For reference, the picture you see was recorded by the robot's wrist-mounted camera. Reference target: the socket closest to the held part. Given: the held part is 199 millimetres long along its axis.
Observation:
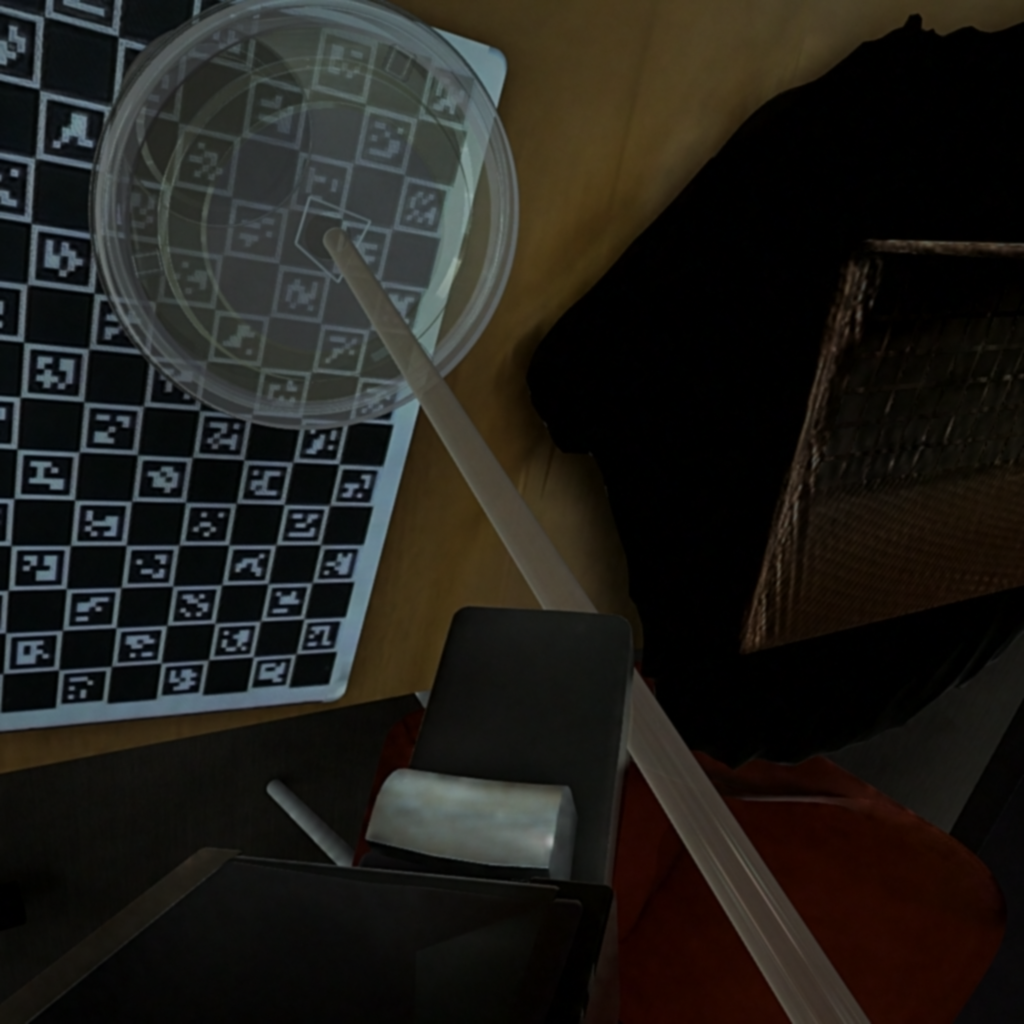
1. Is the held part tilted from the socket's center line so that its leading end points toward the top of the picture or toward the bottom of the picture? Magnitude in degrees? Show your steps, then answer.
Leading end at [336, 239]
50 mm back along its center line: [396, 335]
If it were straight, that would be at [412, 310]
The difference has a component of 22.3 px toward the bottom of the picture
At about 4.9 px/mm, that's 22.3 / 4.9 = 4.6 mm
Its back end leans asin(4.6 / 50) = 5° that way, so its leading end points toward the top of the picture
Answer: 5° up
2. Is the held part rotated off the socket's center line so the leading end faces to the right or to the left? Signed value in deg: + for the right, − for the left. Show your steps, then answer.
Leading end at [336, 239]
50 mm back along its center line: [396, 335]
If it were straight, that would be at [412, 310]
The difference has a component of 17.4 px to the left
At about 4.94 px/mm, that's 17.4 / 4.94 = 3.5 mm
Its back end leans asin(3.5 / 50) = 4° that way, so its leading end points to the right
Answer: 4
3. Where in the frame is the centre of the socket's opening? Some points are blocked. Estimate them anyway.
[335, 239]
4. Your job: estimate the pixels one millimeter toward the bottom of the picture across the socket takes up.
4.3
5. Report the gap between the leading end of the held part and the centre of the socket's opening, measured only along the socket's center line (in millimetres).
0.7
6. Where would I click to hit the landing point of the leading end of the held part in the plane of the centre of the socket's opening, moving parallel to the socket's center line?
[335, 239]
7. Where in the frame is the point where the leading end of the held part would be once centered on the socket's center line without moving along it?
[335, 240]
